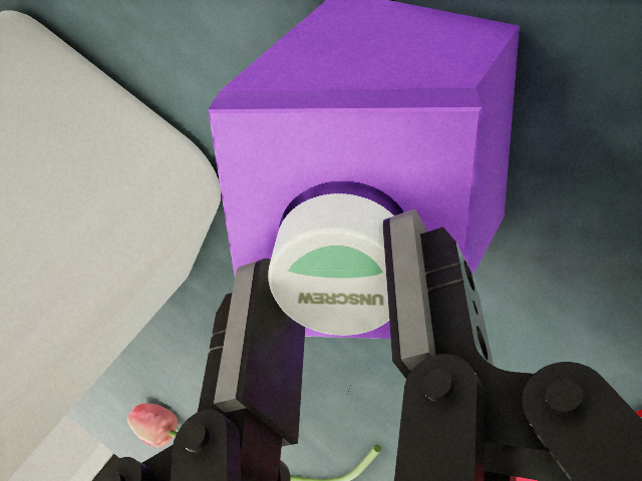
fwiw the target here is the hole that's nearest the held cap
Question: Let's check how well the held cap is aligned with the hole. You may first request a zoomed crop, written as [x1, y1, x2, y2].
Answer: [230, 130, 520, 420]
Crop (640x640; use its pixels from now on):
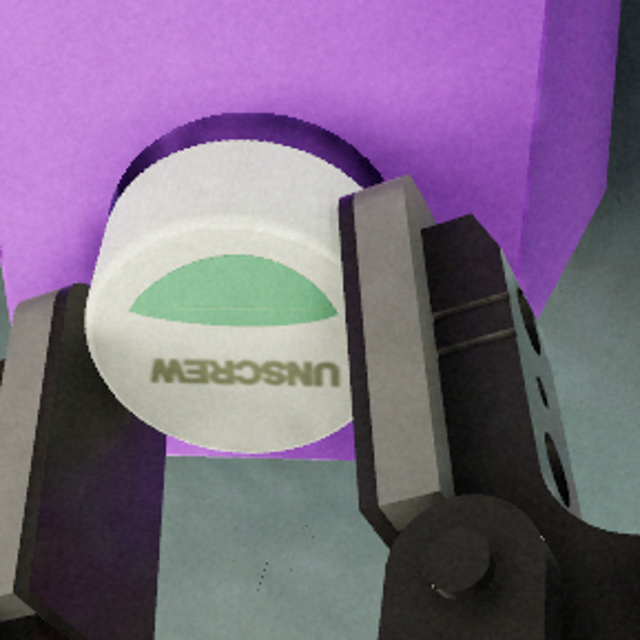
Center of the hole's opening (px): (253, 241)
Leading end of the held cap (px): (248, 263)
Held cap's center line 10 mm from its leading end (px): (239, 322)
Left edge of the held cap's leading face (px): (104, 245)
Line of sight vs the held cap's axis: 38°
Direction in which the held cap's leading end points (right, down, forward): [0.12, -0.59, 0.80]
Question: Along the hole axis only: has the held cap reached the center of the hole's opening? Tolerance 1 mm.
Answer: No
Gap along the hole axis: 4.0 mm
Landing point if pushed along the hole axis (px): (250, 242)
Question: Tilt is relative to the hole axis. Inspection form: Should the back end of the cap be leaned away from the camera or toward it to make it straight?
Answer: The back end should be leaned 2° toward the camera.
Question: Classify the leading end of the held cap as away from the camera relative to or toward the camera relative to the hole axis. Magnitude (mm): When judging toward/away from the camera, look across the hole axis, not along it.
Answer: Away, 0.1 mm
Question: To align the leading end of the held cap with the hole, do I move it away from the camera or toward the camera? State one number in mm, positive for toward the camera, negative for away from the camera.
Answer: 0.1
